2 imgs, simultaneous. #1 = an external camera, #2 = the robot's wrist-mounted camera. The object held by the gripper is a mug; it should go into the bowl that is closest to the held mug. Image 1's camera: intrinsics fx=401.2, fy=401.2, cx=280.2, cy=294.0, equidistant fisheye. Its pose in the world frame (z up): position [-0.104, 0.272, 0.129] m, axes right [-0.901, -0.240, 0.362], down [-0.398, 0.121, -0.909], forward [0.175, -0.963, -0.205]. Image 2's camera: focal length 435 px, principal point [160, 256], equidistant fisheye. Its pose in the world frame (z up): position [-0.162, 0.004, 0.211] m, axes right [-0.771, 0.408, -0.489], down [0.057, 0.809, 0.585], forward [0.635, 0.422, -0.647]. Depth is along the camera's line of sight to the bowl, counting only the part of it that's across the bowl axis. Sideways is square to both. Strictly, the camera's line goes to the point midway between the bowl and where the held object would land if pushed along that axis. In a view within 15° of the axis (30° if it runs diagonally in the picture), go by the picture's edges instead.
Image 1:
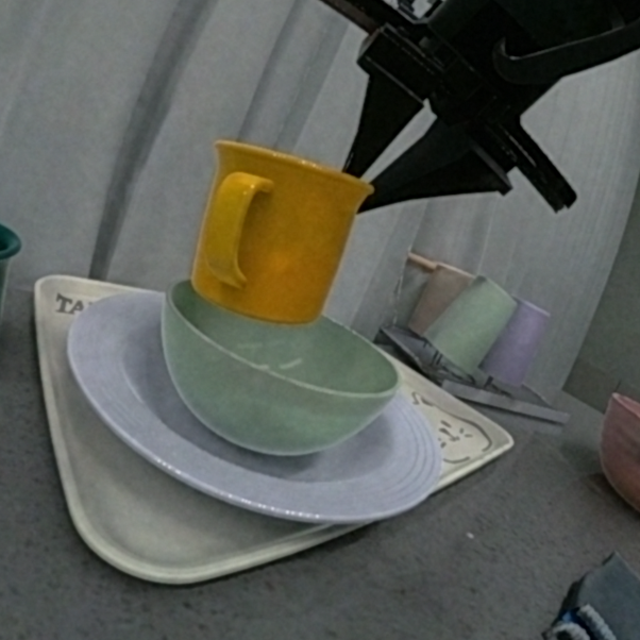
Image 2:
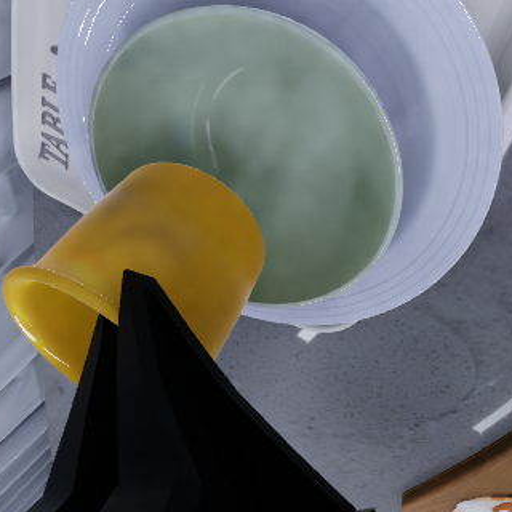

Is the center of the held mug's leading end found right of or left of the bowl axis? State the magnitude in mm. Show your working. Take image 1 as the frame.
Leading end at [255, 297], bowl at [287, 327]
Gap along the axis ≈ 11.6 mm
Pushed straight in, it lands at [248, 318]
Its miss has a component of 40.5 px left
Scale that way ≈ 1.88 px/mm
Offset = 40.5 / 1.88 = 21.5 mm
Answer: Left, 21.5 mm
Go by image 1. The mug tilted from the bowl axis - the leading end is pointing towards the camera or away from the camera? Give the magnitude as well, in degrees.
Away, 4 degrees
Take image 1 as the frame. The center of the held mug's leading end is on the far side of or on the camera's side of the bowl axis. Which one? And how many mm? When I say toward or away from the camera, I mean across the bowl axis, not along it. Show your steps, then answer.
Image 1: leading end at [255, 297], bowl at [287, 327]
Image 2: leading end at [190, 230], bowl at [227, 179]
Let g be the gap along the axis, d the offset away from image 1's camera, and s the offset to the right in image 1
s ≈ -21.5 mm
In image 1 it looks 7.8 mm out along the axis: 0.96 g + 0.27 d + 0.01 s = 7.8
In image 2 it looks 1.4 mm across the axis (right is positive): -0.91 d + 0.4 s = 1.4
Solving: g = 11.4 mm, d = -11.0 mm
Answer: Camera's side, 11.0 mm
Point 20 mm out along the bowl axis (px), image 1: [301, 294]
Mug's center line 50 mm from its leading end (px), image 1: [283, 203]
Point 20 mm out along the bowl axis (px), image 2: [207, 204]
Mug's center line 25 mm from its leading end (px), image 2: [159, 270]
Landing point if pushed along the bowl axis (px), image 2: [201, 215]
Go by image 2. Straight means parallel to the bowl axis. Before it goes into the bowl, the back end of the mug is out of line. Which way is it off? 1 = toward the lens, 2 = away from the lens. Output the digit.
2
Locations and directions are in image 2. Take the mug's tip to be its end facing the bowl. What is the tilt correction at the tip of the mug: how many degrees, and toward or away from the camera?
6° away from the camera
